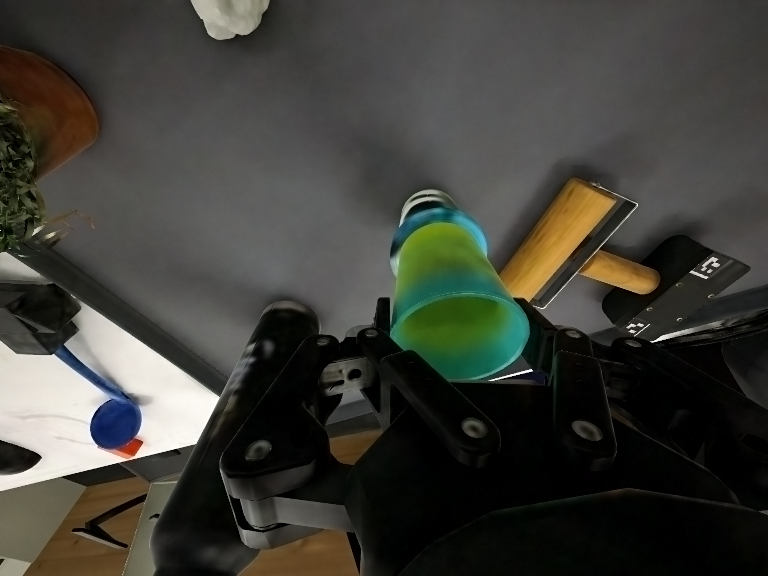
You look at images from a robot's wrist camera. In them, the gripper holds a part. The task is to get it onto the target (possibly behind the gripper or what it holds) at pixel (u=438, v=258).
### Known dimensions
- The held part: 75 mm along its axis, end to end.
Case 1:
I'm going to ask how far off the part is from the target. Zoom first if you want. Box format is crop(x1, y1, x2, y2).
crop(290, 120, 570, 400)
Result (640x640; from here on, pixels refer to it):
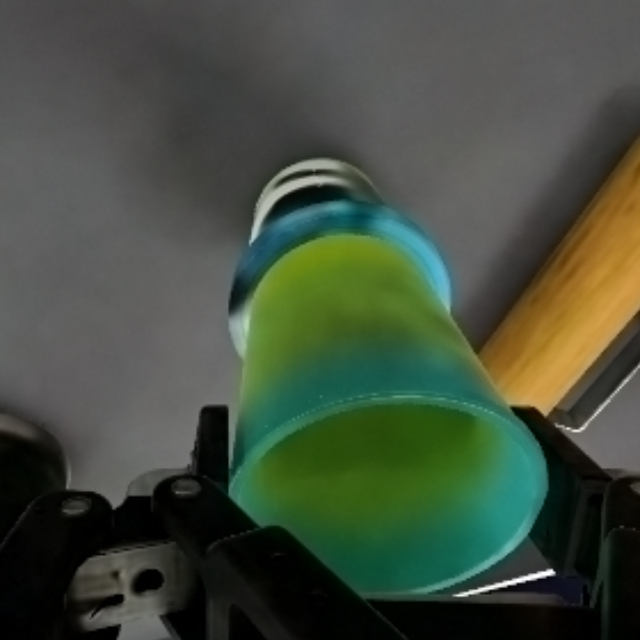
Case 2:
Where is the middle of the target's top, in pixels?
(338, 317)
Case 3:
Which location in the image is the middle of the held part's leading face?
(338, 310)
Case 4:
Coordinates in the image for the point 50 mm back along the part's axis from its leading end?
(363, 429)
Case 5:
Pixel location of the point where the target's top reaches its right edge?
(452, 290)
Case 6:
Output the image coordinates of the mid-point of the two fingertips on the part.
(357, 431)
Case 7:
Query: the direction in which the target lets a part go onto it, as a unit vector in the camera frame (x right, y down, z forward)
[0.02, -0.61, 0.79]
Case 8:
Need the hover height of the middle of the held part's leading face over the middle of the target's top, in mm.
18.1 mm
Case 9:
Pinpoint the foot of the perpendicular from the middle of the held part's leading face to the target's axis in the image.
(345, 349)
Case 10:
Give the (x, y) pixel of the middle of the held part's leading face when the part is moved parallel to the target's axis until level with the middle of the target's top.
(331, 280)
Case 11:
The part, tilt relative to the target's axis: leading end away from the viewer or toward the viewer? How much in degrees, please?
Toward, 2°
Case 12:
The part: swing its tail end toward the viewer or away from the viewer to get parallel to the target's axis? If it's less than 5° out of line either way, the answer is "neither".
neither
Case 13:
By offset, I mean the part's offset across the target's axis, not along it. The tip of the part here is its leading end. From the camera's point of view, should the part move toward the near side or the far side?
Toward the far side.
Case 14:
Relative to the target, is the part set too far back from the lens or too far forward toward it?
Too far forward toward the lens, 14.4 mm.
